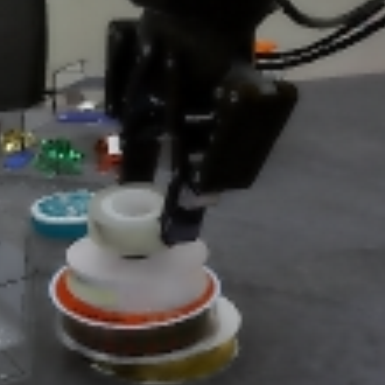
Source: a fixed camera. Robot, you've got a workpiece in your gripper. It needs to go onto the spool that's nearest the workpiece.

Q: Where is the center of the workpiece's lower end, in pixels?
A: [134, 230]

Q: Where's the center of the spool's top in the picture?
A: [134, 252]

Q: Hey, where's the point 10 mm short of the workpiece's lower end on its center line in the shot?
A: [134, 216]

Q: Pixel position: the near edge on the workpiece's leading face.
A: [134, 257]

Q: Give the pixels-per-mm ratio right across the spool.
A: 1.7

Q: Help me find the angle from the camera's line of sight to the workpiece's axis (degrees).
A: 56

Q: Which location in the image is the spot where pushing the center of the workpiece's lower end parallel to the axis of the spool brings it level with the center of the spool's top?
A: [134, 251]

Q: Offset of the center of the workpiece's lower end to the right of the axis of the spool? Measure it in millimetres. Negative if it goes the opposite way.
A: -0.1

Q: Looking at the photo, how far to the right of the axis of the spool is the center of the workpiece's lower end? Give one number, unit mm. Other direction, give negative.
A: -0.1

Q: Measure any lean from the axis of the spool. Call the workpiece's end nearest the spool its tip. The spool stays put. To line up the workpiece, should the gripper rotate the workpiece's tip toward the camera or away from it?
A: Rotate the tip 12° toward the camera.

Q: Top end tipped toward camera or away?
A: toward

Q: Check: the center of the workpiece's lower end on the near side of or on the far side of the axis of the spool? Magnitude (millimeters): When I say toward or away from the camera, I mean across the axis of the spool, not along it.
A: Hard to tell from this view: somewhere between 3.0 mm to the near side and 19.0 mm to the far side. A closer look or another angle would help.
